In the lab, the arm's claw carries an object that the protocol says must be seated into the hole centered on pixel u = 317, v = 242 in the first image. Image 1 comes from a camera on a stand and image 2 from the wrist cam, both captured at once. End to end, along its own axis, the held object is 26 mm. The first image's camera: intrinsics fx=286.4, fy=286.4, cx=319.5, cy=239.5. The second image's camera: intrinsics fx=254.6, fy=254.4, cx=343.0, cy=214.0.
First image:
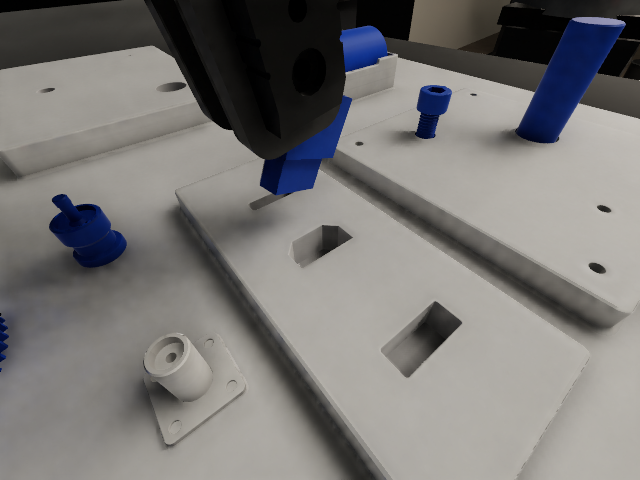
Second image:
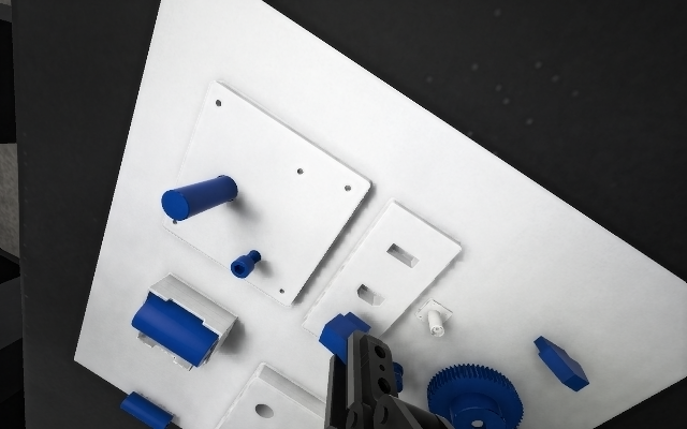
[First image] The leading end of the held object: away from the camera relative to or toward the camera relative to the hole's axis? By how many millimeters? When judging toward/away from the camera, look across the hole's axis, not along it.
10.3 mm away
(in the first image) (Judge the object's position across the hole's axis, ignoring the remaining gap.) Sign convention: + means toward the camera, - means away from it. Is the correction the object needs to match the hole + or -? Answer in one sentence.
The correction is +.
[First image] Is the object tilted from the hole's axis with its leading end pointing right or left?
left
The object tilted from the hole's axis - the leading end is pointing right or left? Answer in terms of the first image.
left
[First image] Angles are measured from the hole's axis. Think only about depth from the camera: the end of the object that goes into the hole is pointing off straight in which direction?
Toward the camera
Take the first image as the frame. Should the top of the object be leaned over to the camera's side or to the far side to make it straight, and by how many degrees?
To the camera's side, 14 degrees.
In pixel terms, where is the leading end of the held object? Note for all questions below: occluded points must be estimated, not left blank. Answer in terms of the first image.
(285, 185)
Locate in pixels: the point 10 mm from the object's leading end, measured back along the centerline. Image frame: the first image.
(294, 151)
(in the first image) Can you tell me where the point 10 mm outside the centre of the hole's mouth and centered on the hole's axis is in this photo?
(316, 216)
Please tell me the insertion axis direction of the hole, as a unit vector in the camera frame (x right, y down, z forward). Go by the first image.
[0.02, 0.70, 0.71]
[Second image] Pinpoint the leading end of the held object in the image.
(358, 324)
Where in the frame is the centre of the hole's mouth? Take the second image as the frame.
(369, 296)
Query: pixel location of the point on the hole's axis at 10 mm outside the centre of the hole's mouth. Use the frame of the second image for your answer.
(368, 306)
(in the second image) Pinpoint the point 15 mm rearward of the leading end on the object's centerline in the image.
(346, 335)
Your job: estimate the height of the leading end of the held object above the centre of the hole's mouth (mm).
13.5
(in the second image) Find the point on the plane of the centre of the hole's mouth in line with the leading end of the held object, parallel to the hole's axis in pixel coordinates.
(360, 310)
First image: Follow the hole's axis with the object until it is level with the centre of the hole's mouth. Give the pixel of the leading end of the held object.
(289, 221)
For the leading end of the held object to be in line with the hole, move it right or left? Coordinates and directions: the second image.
right
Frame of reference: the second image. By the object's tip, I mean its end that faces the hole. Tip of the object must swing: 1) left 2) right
1
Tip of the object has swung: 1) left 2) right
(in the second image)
2
